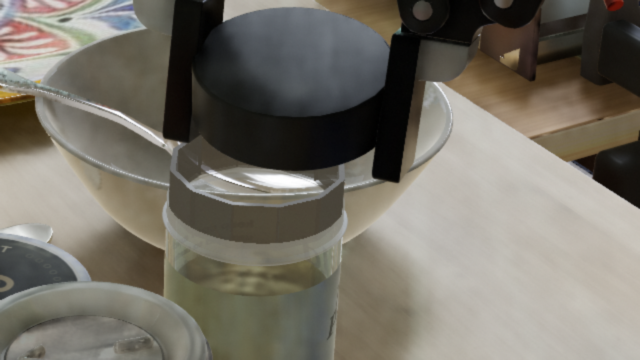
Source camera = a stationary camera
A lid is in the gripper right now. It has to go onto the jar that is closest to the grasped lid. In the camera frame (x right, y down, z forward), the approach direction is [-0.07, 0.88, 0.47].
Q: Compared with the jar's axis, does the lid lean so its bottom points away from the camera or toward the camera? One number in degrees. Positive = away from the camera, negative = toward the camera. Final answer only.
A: 9
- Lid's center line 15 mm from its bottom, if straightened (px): (296, 56)
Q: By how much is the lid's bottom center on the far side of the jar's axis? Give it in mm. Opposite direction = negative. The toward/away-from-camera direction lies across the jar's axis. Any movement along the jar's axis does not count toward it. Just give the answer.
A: 4
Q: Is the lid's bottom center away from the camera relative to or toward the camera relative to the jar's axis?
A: Away
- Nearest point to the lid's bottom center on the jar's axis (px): (260, 116)
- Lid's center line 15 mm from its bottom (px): (294, 60)
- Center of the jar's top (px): (258, 163)
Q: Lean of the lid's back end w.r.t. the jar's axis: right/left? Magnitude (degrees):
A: Left, 2 degrees
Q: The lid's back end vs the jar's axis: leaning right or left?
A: Left
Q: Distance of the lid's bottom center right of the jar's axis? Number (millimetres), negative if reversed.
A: 8
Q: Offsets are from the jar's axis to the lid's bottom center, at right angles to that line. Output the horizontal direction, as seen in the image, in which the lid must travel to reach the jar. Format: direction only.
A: left
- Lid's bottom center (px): (293, 110)
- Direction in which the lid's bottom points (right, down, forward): [-0.03, 0.80, 0.60]
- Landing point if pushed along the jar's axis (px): (290, 157)
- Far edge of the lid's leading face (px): (295, 55)
